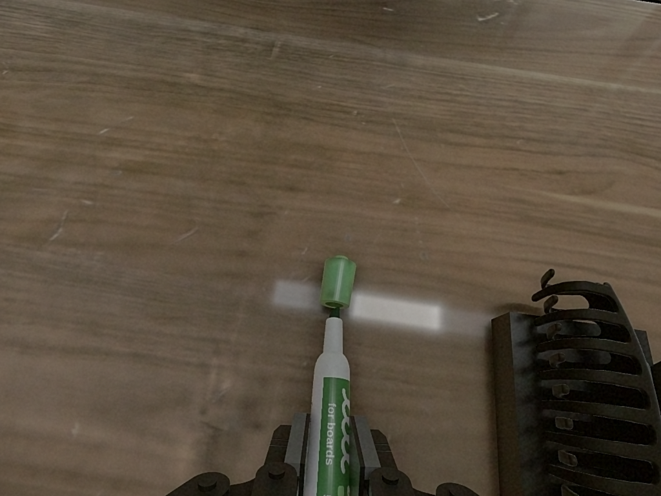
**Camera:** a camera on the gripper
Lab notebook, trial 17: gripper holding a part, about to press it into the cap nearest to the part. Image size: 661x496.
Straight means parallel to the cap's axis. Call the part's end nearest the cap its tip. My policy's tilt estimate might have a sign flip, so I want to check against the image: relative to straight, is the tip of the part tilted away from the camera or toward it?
The tip is tilted away from the camera.

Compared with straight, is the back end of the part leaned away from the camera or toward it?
Toward the camera

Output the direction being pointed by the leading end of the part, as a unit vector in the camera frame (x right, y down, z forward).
[0.05, -0.85, 0.53]

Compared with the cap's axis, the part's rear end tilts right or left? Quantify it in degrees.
right, 6°

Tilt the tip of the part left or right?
Right

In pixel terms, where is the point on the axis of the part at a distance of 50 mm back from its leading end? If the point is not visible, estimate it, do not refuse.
[331, 418]

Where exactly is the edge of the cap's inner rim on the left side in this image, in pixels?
[325, 303]

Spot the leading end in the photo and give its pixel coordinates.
[336, 307]

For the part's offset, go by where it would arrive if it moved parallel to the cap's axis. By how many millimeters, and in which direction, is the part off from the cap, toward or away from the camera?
5.3 mm toward the camera

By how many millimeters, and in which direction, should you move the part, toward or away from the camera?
5.3 mm away from the camera

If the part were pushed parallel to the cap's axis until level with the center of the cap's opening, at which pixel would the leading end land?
[337, 302]

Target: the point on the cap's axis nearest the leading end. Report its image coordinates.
[333, 309]

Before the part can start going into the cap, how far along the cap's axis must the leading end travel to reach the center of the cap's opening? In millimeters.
2.3 mm
